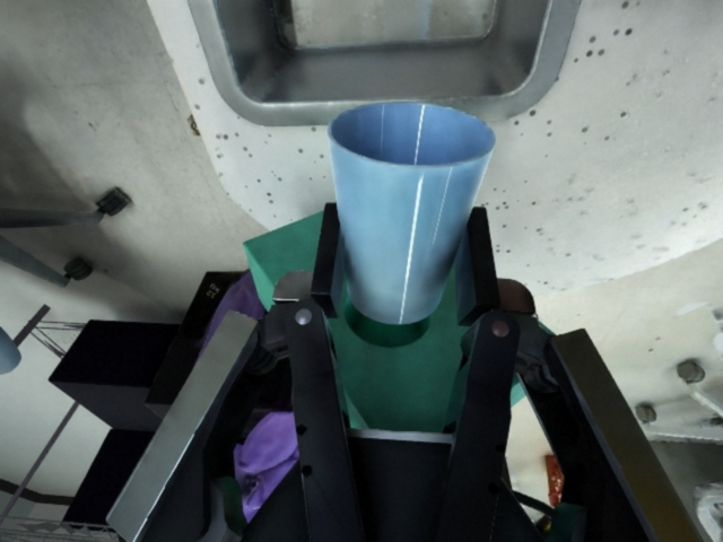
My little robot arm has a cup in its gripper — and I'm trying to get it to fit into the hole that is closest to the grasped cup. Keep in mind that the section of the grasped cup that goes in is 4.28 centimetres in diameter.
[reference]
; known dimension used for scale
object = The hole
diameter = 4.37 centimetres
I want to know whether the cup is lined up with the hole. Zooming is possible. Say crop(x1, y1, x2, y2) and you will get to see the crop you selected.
crop(200, 0, 610, 410)
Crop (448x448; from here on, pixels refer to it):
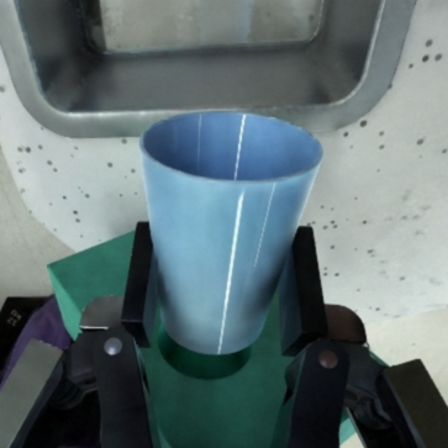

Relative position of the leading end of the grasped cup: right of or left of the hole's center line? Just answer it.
Right

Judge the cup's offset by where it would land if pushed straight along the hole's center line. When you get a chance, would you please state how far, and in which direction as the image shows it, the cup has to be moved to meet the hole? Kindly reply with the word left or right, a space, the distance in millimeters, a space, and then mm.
left 1.6 mm

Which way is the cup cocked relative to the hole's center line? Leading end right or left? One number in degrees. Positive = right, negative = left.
+0.7

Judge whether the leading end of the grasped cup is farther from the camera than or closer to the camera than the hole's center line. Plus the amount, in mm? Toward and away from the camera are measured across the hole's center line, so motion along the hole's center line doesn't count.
Closer, 13.6 mm

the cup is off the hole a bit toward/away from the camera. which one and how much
toward, 13.6 mm

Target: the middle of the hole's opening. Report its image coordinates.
[205, 337]

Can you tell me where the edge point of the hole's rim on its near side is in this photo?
[200, 379]

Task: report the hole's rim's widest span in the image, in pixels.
97 px

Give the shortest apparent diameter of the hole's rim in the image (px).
77 px

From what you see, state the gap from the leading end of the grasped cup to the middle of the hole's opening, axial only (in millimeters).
31.0 mm

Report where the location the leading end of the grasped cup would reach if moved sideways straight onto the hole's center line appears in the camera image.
[210, 290]

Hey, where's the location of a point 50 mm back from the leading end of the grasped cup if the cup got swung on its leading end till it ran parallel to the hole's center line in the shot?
[225, 203]

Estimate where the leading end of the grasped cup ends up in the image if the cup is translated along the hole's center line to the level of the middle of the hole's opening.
[206, 363]
